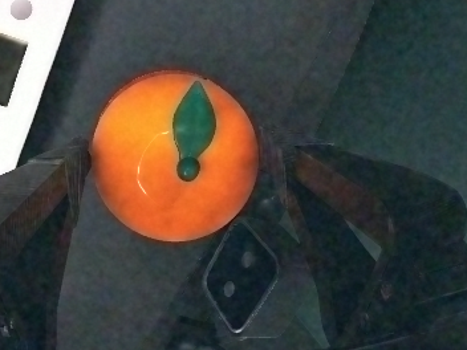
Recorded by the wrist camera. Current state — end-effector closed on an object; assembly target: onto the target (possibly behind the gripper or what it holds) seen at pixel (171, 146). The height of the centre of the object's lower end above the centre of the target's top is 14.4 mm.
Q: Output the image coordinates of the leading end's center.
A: [174, 157]

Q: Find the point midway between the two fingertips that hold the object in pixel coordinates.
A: [174, 137]

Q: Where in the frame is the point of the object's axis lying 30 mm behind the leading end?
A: [185, 174]

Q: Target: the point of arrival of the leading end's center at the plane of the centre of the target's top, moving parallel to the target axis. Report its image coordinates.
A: [171, 145]

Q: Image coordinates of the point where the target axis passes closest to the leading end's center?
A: [174, 158]

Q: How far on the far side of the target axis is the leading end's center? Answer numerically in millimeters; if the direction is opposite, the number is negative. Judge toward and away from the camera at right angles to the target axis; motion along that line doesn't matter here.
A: 0

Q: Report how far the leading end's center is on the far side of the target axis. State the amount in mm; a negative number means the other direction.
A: 0

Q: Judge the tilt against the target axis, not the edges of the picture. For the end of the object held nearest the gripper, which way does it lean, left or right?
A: right

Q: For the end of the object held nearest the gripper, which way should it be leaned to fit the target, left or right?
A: left

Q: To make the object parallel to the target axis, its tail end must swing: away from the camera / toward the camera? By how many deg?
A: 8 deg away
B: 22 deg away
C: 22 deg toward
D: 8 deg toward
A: A
